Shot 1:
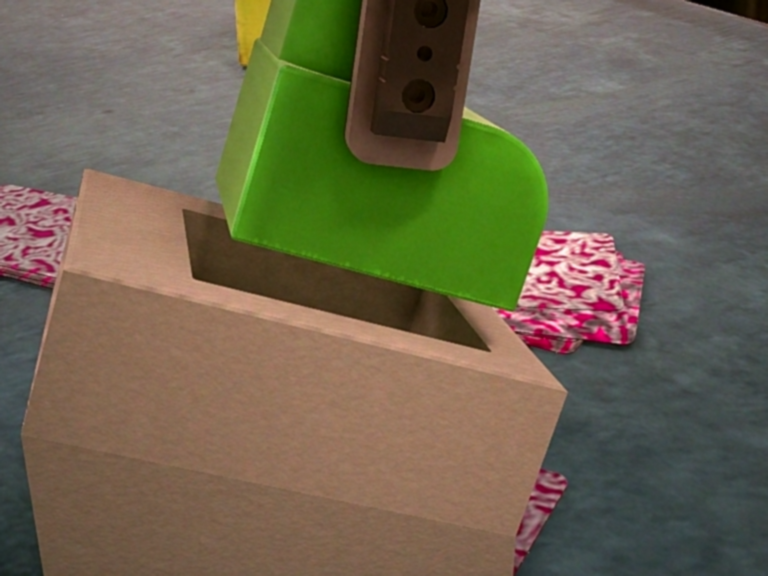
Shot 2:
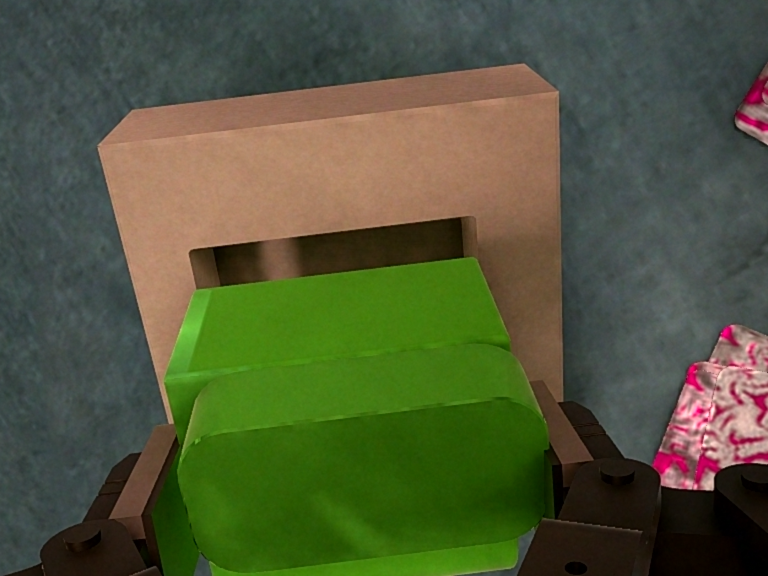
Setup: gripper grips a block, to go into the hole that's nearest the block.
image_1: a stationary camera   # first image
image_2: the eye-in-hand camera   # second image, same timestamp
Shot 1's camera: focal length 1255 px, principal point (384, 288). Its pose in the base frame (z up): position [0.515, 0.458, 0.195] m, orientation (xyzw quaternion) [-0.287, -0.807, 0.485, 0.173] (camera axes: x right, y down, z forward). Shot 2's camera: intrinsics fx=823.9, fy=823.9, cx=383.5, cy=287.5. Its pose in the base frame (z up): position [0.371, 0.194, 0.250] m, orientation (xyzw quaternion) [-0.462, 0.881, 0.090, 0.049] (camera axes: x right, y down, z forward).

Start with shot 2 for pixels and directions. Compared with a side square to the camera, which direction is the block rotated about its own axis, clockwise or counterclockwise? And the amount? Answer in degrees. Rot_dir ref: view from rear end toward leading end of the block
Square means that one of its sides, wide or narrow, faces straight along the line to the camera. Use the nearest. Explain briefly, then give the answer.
Across its leading end, its midline runs from (219, 412) to (484, 380)
Square to the camera, that would run from (218, 404) to (484, 389)
So it's rolled about 4° counterclockwise
So: Counterclockwise, 4 degrees
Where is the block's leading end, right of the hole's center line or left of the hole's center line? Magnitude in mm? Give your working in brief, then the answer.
Leading end at (352, 396), hole at (350, 361)
Gap along the axis ≈ 9.3 mm
Pushed straight in, it lands at (351, 375)
Its miss has a component of 0.3 px right
Scale that way ≈ 4.2 px/mm
Offset = 0.3 / 4.2 = 0.1 mm
So: Right, 0.1 mm
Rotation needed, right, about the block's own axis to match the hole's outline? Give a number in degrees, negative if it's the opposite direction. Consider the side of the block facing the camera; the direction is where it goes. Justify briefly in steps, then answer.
Across its leading end, its midline runs from (219, 412) to (484, 380)
Matched to the hole, that would run from (219, 412) to (484, 380)
So it's rolled about 0°
So: 0
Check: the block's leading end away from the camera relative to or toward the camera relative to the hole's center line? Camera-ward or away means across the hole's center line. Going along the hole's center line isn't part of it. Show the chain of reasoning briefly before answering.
Shot 2: leading end at (352, 396), hole at (350, 361)
Shot 1: leading end at (354, 242), hole at (325, 275)
Let g be the gap along the axis, d the offset away from shot 2's camera, and s the offset to the right in shot 2
s ≈ 0.1 mm
In shot 2 it looks 8.1 mm out along the axis: 0.5 g + 0.87 d = 8.1
In shot 1 it looks 9.2 mm out along the axis: 0.97 g + 0.03 d + 0.22 s = 9.2
Solving: g = 9.3 mm, d = 3.9 mm
So: Away
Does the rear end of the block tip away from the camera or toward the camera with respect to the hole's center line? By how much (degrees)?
0 degrees
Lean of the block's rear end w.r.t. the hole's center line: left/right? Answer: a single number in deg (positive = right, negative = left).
0
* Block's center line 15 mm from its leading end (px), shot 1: (373, 180)
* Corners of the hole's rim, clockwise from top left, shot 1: (181, 208), (428, 272), (493, 353), (192, 279)
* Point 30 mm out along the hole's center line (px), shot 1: (363, 151)
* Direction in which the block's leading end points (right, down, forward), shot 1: [-0.30, 0.93, 0.22]
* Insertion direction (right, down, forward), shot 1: [-0.30, 0.93, 0.22]
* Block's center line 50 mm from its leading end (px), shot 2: (360, 551)
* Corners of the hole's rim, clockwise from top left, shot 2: (187, 249), (475, 214), (490, 457), (240, 488)
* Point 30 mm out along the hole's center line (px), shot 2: (353, 434)
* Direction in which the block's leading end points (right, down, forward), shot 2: [-0.06, -0.42, 0.90]
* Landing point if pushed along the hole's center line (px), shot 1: (342, 279)
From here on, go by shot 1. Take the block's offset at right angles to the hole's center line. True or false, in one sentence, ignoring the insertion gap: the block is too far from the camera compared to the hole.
True, it is too far from the camera.
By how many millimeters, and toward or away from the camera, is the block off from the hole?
0.6 mm away from the camera.
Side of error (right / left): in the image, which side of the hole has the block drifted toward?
Right
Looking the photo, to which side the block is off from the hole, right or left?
Right
